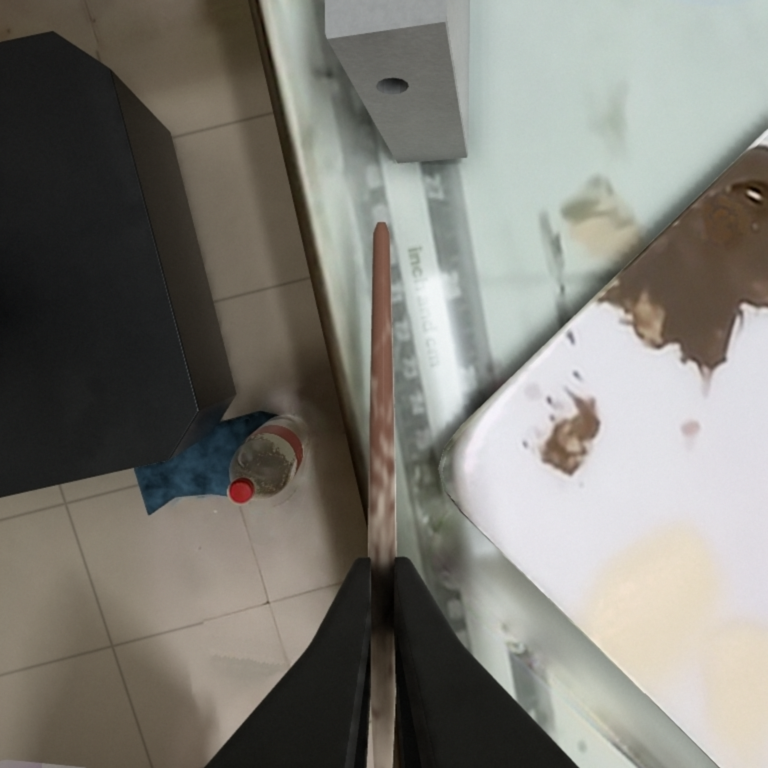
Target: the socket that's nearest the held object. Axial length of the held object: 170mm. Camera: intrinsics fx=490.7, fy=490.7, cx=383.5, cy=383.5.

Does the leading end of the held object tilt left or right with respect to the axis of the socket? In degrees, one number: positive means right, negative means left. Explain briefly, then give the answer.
Leading end at [381, 222]
50 mm back along its center line: [382, 476]
If it were straight, that would be at [382, 483]
The difference has a component of 0.4 px left
At about 4.97 px/mm, that's 0.4 / 4.97 = 0.1 mm
Its rear end leans asin(0.1 / 50) = 0° that way
=> 0
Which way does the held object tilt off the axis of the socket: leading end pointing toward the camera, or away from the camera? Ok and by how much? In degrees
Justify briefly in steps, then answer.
Leading end at [381, 222]
50 mm back along its center line: [382, 476]
If it were straight, that would be at [382, 483]
The difference has a component of 6.1 px away from the camera
At about 1.43 px/mm, that's 6.1 / 1.43 = 4.3 mm
Its rear end leans asin(4.3 / 50) = 5° that way, so its leading end points toward the camera
=> Toward, 5 degrees
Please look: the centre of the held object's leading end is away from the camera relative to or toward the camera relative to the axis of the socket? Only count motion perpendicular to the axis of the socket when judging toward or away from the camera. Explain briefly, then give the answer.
Leading end at [381, 222], socket at [392, 86]
Gap along the axis ≈ 23.4 mm
Pushed straight in, it lands at [380, 91]
Its miss has a component of 4.7 px away from the camera
Scale that way ≈ 2.79 px/mm
Offset = 4.7 / 2.79 = 1.7 mm
=> Away
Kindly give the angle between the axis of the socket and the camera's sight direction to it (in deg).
64 degrees
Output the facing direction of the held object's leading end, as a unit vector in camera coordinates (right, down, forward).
[0.00, -0.98, -0.18]
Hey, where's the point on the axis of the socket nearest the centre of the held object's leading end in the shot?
[392, 220]
